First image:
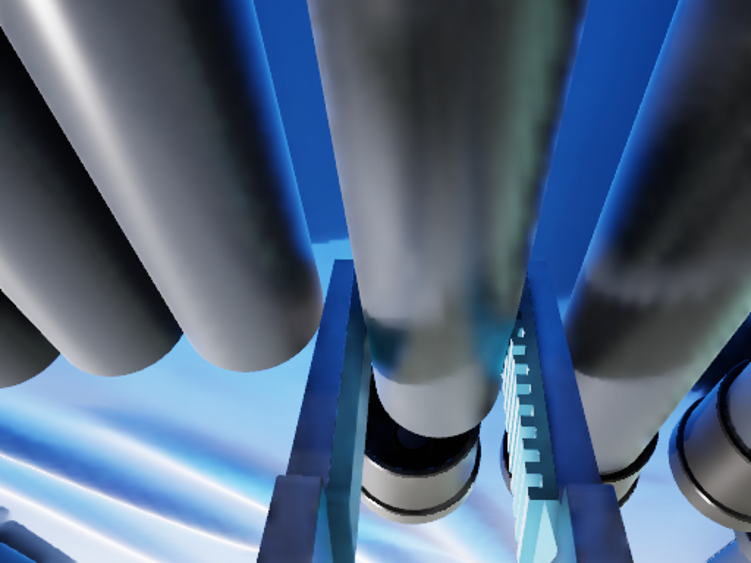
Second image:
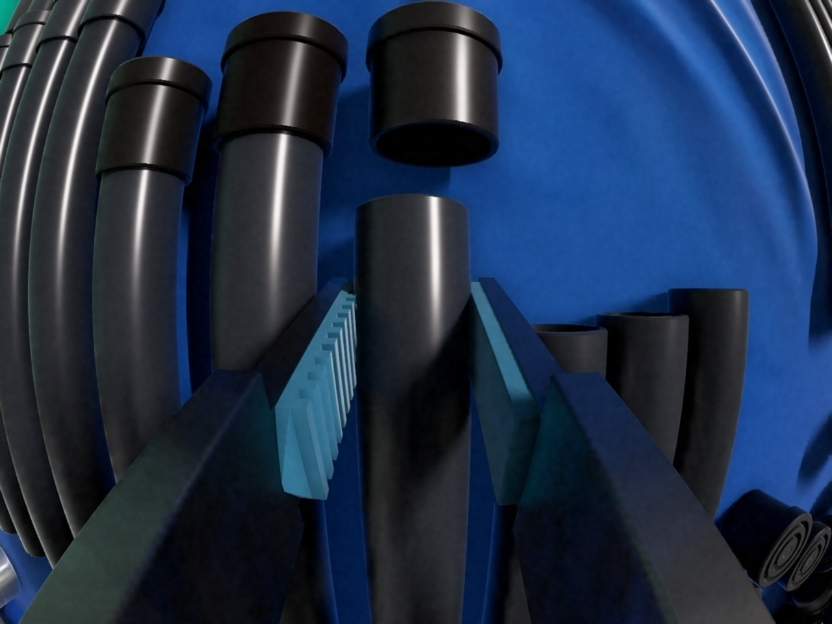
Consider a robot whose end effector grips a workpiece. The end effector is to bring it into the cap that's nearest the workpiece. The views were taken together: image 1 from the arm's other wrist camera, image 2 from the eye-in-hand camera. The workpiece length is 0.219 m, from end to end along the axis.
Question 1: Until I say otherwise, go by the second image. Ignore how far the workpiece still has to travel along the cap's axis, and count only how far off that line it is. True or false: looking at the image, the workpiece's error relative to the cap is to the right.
False
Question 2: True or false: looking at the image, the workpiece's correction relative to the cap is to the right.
True
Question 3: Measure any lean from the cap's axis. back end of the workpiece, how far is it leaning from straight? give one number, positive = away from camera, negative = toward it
-4°
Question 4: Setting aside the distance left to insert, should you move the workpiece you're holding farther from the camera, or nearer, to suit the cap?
Nearer
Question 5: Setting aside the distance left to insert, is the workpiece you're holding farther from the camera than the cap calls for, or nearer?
Farther
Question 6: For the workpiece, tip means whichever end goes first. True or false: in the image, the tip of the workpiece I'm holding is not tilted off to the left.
False
